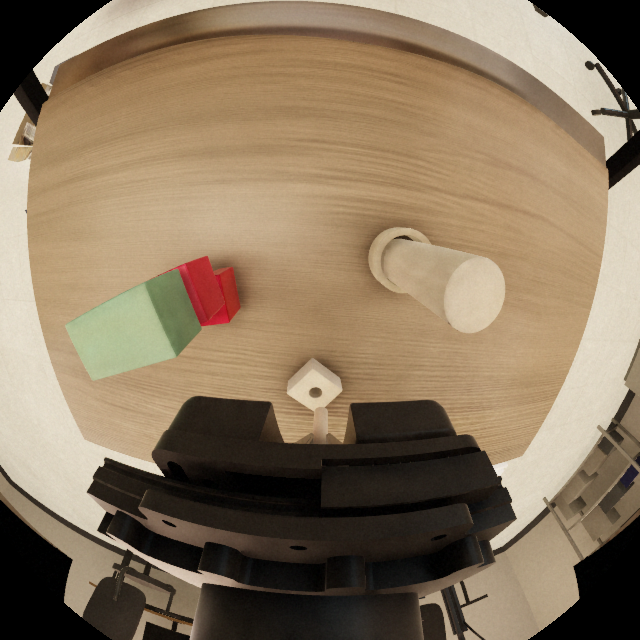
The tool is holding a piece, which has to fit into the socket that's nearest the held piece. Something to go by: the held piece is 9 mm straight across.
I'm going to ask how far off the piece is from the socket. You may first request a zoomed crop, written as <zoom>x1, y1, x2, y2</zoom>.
<zoom>270, 360, 370, 460</zoom>
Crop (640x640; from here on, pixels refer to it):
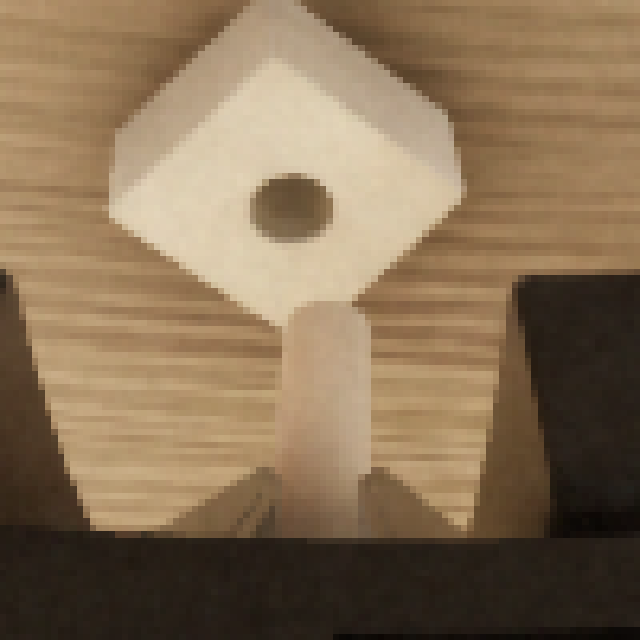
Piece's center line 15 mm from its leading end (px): x=323, y=429
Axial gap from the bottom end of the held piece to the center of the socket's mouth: 18 mm
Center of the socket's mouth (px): x=291, y=211
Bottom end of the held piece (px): x=326, y=330
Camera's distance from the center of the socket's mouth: 19.1 cm
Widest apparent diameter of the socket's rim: 84 px
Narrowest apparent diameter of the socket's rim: 67 px
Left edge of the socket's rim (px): x=249, y=214
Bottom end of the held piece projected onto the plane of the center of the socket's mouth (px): x=318, y=226
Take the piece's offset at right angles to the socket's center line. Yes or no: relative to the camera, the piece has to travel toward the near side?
Yes
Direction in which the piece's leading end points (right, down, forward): [0.02, -0.36, 0.93]
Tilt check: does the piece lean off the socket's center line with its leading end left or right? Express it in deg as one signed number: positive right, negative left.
4.1
